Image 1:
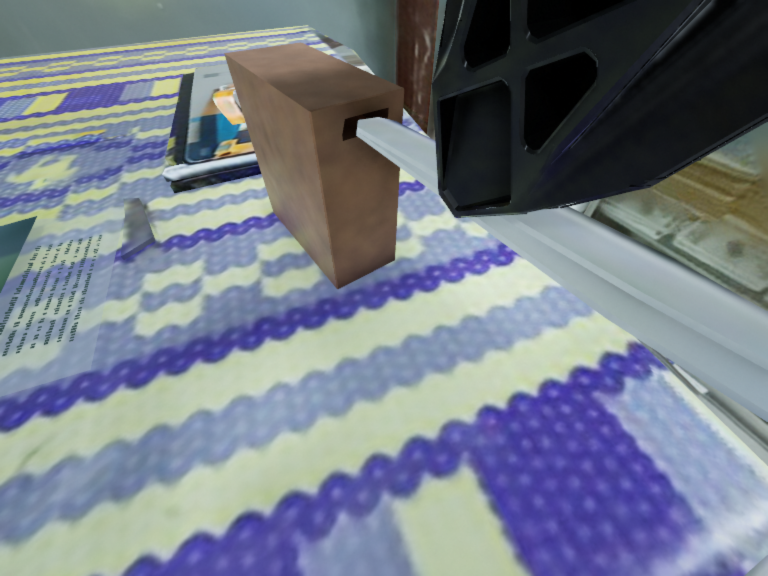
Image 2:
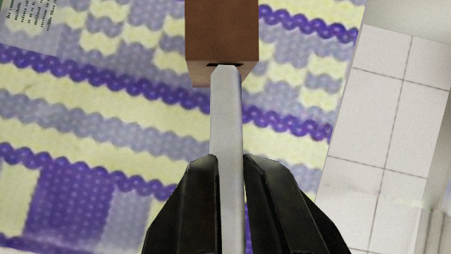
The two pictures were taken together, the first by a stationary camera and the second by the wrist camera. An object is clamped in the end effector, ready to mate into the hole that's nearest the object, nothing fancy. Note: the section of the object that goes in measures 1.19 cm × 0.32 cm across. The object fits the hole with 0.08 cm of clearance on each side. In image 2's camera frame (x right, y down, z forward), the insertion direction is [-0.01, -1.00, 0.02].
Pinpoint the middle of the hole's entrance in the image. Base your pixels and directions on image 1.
(365, 124)

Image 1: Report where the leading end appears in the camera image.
(367, 122)

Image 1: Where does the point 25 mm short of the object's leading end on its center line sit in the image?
(438, 165)

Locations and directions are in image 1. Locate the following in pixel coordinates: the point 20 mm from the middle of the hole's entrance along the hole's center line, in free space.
(420, 156)

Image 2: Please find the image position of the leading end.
(225, 65)

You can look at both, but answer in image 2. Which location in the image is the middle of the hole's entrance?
(224, 64)

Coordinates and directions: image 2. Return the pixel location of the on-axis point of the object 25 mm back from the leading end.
(226, 134)

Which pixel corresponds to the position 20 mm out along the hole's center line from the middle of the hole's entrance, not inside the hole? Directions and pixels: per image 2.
(225, 119)

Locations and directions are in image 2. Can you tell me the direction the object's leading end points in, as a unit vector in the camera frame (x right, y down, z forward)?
[-0.01, -1.00, 0.02]

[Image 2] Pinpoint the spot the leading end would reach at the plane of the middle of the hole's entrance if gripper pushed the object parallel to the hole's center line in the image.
(225, 64)

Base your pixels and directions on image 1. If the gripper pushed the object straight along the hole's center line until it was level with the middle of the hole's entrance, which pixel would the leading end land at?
(367, 122)

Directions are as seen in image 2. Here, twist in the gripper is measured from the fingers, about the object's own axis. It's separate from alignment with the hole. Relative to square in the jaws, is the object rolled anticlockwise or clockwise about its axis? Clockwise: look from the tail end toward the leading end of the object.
clockwise

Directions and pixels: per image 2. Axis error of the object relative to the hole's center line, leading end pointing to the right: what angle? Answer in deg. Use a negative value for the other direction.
0

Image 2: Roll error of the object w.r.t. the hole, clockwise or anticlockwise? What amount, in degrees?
5 degrees clockwise

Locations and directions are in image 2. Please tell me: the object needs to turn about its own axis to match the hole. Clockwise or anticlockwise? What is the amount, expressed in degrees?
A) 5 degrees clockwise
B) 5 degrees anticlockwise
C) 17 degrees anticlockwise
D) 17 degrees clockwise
B

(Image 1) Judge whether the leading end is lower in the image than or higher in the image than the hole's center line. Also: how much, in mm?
0 mm
